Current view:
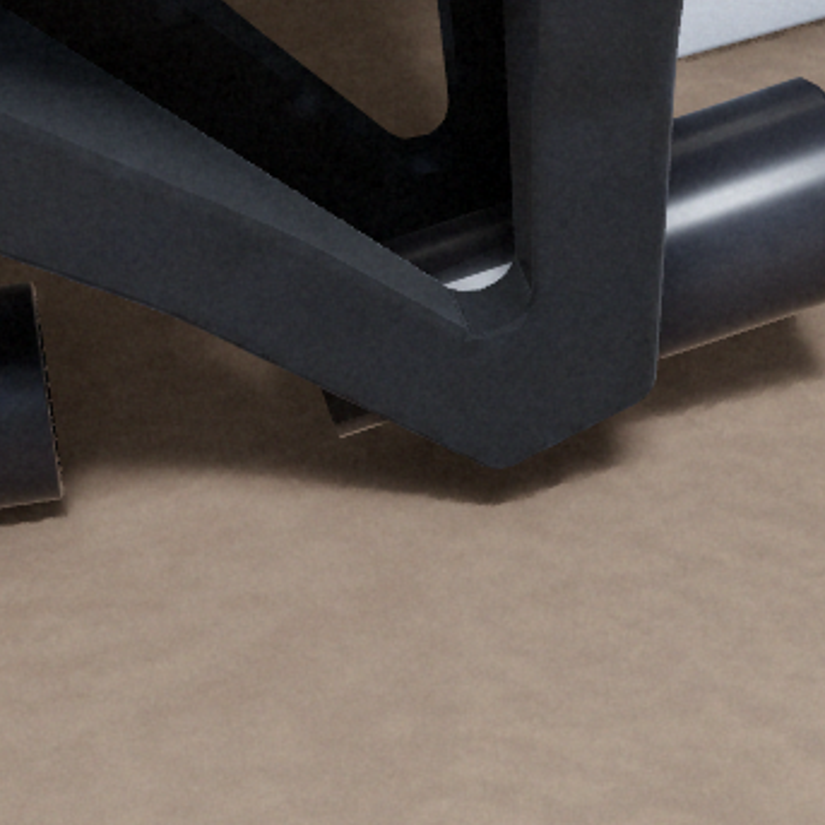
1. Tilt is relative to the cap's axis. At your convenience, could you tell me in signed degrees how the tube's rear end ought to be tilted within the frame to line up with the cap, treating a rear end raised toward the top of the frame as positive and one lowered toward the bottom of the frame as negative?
-10°

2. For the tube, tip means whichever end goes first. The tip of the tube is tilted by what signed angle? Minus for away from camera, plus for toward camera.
-9°

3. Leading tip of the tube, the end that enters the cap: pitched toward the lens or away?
Away

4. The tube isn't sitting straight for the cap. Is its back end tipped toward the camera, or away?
Toward
